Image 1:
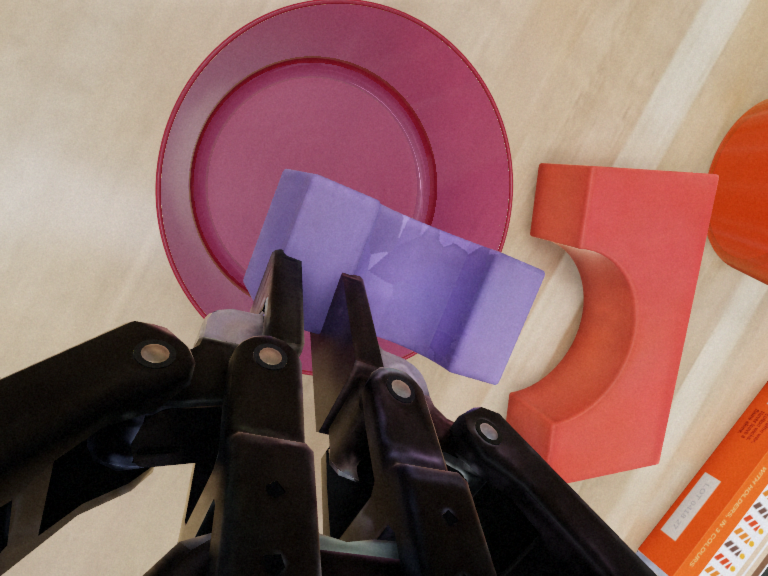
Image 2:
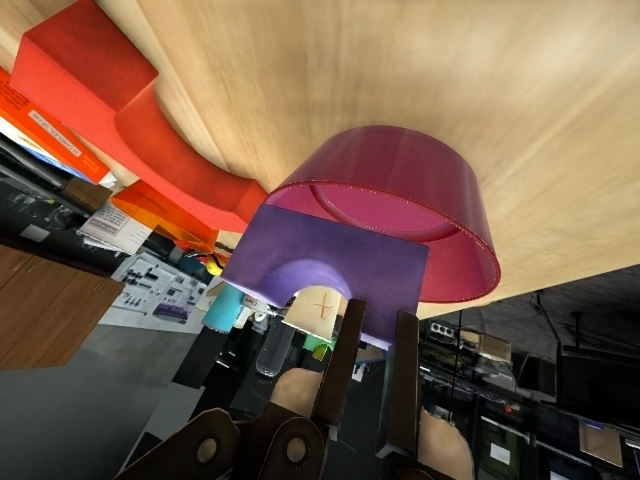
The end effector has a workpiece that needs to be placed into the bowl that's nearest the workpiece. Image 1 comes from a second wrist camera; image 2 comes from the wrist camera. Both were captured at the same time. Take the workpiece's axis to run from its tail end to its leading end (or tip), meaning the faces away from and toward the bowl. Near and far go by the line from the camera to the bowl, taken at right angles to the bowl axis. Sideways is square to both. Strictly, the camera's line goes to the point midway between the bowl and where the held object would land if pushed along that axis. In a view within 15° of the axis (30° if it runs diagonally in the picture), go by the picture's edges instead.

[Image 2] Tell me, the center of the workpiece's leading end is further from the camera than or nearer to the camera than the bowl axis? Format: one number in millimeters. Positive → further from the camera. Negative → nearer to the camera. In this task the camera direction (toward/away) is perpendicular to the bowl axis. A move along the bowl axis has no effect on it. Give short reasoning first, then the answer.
Image 2: leading end at (339, 240), bowl at (362, 258)
Image 1: leading end at (369, 264), bowl at (356, 204)
Let g be the gap along the axis, d the offset away from image 2's camera, and s the offset to the right in image 2
s ≈ -14.1 mm
In image 2 it looks -5.0 mm out along the axis: 0.93 g + 0.37 d + 0.02 s = -5.0
In image 1 it looks 17.6 mm across the axis (down is positive): -0.98 d - 0.22 s = 17.6
Solving: g = 0.8 mm, d = -14.8 mm
Final answer: -14.8
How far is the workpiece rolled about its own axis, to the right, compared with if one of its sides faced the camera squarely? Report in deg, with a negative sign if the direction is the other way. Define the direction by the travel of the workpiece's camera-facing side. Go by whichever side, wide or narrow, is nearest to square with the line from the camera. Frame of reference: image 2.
-12
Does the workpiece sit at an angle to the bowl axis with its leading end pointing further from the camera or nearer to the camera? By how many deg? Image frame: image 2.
0°
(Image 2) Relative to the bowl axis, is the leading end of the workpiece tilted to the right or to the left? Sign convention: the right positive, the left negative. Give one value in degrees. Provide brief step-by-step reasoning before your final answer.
Leading end at (339, 240)
30 mm back along its center line: (317, 298)
If it were straight, that would be at (316, 297)
The difference has a component of 1.1 px to the right
At about 2.26 px/mm, that's 1.1 / 2.26 = 0.5 mm
Its tail end leans asin(0.5 / 30) = 1° that way, so its leading end points to the left
Final answer: -1
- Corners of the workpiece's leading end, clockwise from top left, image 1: (283, 167), (480, 249), (440, 344), (240, 282)
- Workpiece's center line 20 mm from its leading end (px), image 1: (391, 277)
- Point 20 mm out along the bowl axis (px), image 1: (379, 211)
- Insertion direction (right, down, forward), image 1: [-0.37, -0.25, 0.90]
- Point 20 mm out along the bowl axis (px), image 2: (350, 293)
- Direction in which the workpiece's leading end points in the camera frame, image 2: [0.35, -0.85, 0.38]
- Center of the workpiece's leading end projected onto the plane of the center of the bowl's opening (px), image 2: (340, 238)
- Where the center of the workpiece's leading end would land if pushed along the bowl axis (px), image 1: (369, 264)
